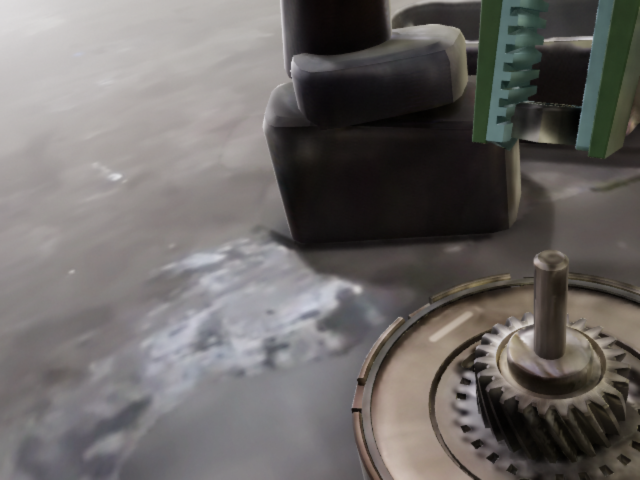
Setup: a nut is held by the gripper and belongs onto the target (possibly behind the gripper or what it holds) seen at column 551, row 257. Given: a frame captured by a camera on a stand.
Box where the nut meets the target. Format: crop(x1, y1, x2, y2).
crop(390, 70, 640, 320)
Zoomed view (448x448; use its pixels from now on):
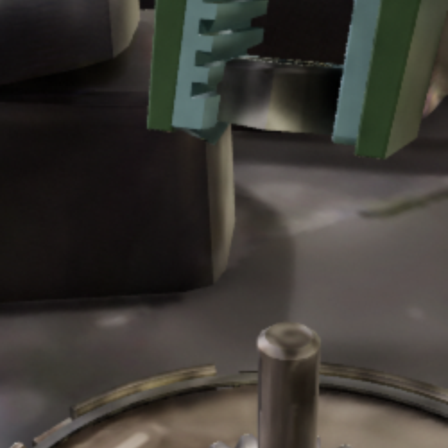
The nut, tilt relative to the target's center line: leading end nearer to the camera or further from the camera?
nearer
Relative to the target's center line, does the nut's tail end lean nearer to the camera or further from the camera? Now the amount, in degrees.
further, 23°
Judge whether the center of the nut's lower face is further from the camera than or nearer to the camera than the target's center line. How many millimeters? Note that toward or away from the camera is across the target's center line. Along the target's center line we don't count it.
further, 0.3 mm
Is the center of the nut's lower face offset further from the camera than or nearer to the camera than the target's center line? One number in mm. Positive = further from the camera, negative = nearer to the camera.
0.3
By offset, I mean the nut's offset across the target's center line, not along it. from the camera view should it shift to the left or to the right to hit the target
to the right
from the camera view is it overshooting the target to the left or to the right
to the left
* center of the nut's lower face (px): (284, 125)
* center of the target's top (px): (288, 335)
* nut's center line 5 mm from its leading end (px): (290, 87)
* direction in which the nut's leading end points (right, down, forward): [-0.07, 0.96, 0.26]
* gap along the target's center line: 35.5 mm
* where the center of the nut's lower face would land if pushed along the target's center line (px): (281, 334)
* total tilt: 24°
